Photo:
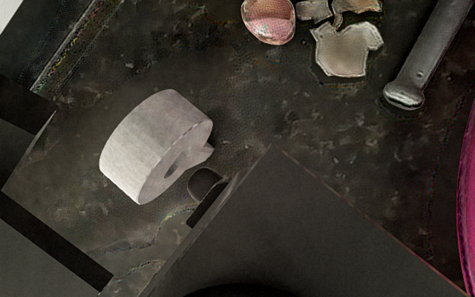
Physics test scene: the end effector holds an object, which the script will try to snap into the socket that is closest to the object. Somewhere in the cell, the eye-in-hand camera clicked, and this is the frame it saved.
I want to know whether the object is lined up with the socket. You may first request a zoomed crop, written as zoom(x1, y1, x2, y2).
zoom(130, 110, 230, 210)
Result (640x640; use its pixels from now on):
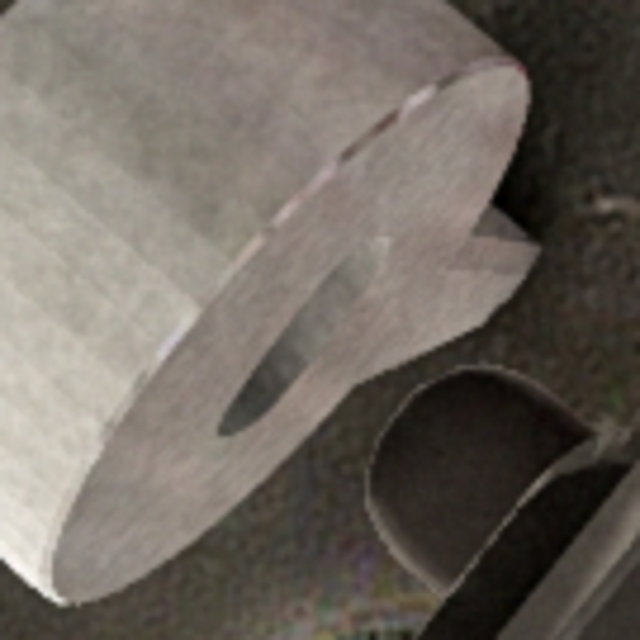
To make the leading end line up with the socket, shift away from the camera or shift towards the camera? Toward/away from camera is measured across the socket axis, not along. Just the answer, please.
Towards
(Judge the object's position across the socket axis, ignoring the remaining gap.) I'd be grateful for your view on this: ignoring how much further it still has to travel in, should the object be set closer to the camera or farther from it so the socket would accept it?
closer
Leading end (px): [402, 413]
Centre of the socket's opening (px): [305, 336]
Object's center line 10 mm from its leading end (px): [489, 489]
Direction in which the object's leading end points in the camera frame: [-0.76, -0.63, 0.14]
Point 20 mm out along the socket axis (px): [485, 490]
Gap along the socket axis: 10 mm
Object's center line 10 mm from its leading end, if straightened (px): [490, 488]
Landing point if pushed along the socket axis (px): [317, 341]
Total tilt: 1 degree
